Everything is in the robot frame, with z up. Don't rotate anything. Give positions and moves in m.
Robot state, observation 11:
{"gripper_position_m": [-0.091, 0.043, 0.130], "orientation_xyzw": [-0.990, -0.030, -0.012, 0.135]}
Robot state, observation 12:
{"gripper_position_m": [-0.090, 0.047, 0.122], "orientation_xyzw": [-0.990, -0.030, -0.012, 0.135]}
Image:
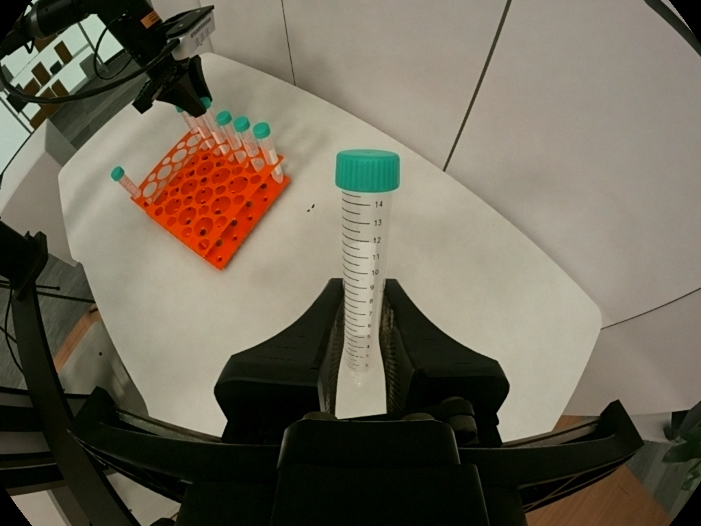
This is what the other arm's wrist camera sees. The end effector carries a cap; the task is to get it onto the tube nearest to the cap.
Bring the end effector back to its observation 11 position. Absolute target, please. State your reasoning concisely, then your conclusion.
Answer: Now at [-0.090, 0.047, 0.122]
Move by [-0.001, -0.004, 0.008]
x: -0.090 - 0.001 = -0.091
y: 0.047 - 0.004 = 0.043
z: 0.122 + 0.008 = 0.130
Final answer: [-0.091, 0.043, 0.130]
